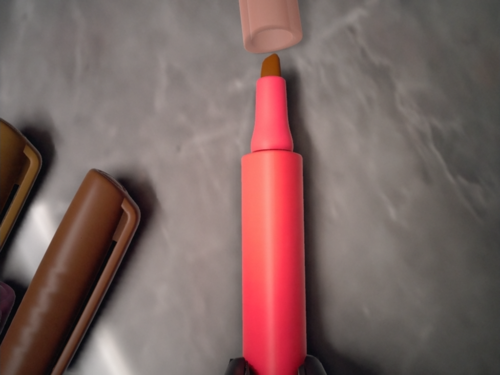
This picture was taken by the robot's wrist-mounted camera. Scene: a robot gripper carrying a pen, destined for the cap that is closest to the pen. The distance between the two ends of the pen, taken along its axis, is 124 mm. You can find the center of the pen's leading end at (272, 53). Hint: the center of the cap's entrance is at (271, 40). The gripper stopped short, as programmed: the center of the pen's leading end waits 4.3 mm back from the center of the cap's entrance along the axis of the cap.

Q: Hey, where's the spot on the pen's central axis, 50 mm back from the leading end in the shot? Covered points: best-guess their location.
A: (275, 251)
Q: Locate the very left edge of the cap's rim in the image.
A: (251, 43)
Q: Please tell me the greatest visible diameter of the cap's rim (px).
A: 41 px
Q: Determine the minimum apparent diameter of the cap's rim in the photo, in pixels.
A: 18 px
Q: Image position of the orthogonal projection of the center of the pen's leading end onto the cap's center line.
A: (273, 56)
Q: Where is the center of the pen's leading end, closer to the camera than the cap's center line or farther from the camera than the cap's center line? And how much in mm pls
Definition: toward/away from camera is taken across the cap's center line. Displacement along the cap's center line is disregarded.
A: Closer, 1.9 mm
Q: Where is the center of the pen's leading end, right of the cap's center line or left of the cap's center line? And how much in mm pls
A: Left, 0.3 mm
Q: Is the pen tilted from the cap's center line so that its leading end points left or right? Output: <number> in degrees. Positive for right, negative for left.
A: 6
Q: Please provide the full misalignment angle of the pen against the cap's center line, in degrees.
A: 6°
